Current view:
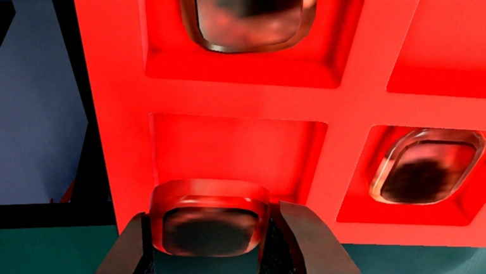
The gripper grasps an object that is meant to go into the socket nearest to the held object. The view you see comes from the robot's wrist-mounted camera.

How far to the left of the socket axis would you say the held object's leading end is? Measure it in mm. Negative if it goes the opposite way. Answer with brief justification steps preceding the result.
Leading end at (208, 205), socket at (234, 174)
Gap along the axis ≈ 16.0 mm
Pushed straight in, it lands at (208, 162)
Its miss has a component of 25.3 px to the left
Scale that way ≈ 3.18 px/mm
Offset = 25.3 / 3.18 = 8.0 mm
=> 8.0
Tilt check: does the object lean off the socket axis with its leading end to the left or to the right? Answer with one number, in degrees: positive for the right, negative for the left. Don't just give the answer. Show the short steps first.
Leading end at (208, 205)
10 mm back along its center line: (208, 237)
If it were straight, that would be at (208, 235)
The difference has a component of 0.1 px to the left
At about 3.63 px/mm, that's 0.1 / 3.63 = 0.0 mm
Its back end leans asin(0.0 / 10) = 0° that way
=> 0
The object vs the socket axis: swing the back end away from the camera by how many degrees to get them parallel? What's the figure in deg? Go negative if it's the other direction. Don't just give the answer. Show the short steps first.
Leading end at (208, 205)
10 mm back along its center line: (208, 237)
If it were straight, that would be at (208, 235)
The difference has a component of 2.9 px further from the camera
At about 1.92 px/mm, that's 2.9 / 1.92 = 1.5 mm
Its back end leans asin(1.5 / 10) = 9° that way, so its leading end points nearer to the camera
=> -9
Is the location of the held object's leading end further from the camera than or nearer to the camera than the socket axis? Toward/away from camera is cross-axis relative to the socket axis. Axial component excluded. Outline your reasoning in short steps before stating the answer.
Leading end at (208, 205), socket at (234, 174)
Gap along the axis ≈ 16.0 mm
Pushed straight in, it lands at (208, 162)
Its miss has a component of 13.1 px nearer to the camera
Scale that way ≈ 2.0 px/mm
Offset = 13.1 / 2.0 = 6.6 mm
=> Nearer
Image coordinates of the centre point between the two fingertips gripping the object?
(207, 213)
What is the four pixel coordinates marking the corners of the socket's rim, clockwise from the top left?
(148, 113), (334, 122), (300, 221), (152, 217)
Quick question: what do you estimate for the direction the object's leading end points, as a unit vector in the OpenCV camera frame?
[-0.03, -0.83, 0.55]
